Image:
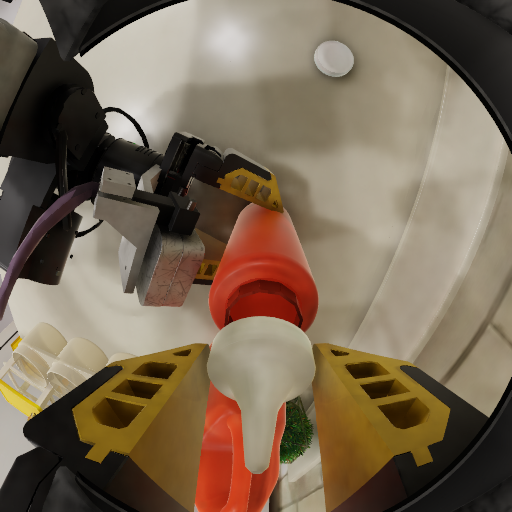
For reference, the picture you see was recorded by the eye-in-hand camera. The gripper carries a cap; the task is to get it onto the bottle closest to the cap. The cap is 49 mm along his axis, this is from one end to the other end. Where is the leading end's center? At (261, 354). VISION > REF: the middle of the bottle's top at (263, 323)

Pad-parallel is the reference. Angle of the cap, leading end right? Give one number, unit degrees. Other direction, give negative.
1.6
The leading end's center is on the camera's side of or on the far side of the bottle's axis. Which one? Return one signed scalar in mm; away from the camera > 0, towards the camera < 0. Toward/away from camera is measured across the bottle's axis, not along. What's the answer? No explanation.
4.5
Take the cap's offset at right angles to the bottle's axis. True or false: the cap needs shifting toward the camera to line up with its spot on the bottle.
True
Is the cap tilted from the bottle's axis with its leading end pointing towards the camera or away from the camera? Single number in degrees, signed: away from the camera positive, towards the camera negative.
0.6
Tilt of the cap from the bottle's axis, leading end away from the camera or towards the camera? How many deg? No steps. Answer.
0.6° away
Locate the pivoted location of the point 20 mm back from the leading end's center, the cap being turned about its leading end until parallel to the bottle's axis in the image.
(261, 393)
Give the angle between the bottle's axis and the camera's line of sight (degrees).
38.2
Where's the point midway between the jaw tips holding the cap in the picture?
(261, 355)
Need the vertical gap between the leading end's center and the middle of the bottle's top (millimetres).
14.6
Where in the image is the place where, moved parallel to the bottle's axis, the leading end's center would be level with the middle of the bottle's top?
(262, 331)
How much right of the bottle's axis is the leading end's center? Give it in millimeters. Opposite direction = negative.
-0.6
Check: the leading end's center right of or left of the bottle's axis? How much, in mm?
0.6 mm left
